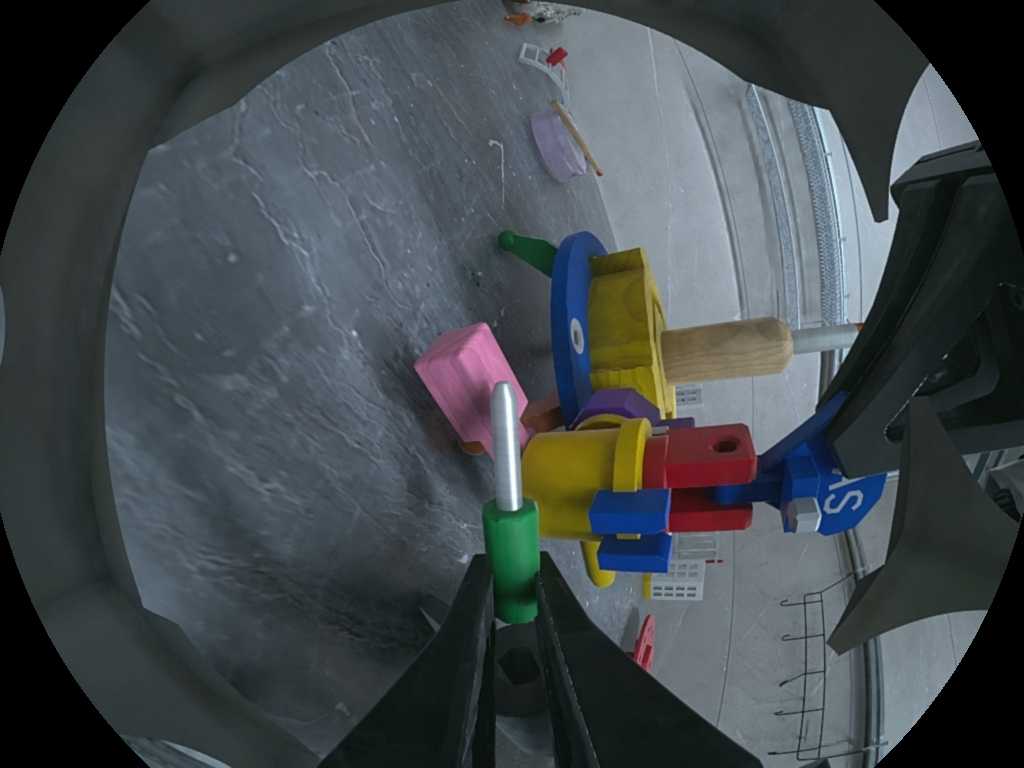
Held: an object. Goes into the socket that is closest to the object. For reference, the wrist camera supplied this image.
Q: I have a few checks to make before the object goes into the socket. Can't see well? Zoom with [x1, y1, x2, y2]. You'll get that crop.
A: [360, 430, 630, 700]
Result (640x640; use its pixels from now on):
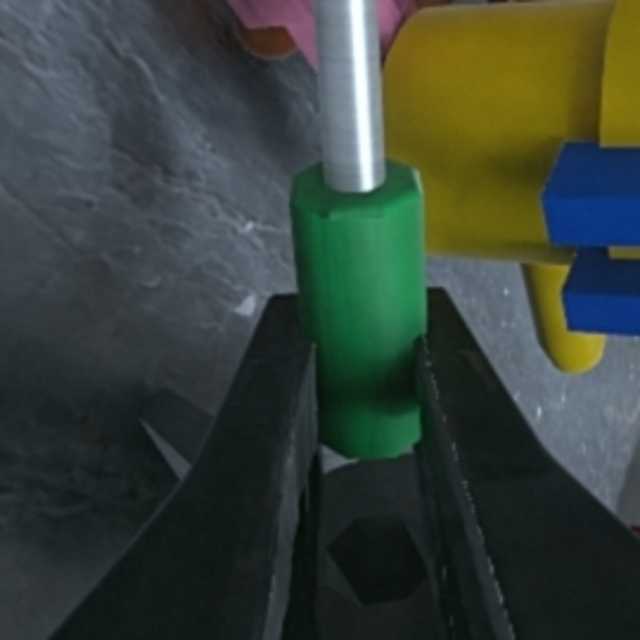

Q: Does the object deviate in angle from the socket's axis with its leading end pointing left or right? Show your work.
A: Leading end at (369, 427)
30 mm back along its center line: (356, 211)
If it were straight, that would be at (290, 241)
The difference has a component of 74.7 px right
At about 10.05 px/mm, that's 74.7 / 10.05 = 7.4 mm
Its back end leans asin(7.4 / 30) = 14° that way, so its leading end points left
Answer: left

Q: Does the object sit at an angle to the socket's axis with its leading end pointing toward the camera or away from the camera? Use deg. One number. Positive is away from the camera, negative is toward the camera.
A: -4
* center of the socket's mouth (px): (379, 557)
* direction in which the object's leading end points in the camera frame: [0.05, 0.99, 0.13]
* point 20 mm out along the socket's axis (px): (338, 482)
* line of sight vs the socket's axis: 33°
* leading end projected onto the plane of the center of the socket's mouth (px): (422, 540)
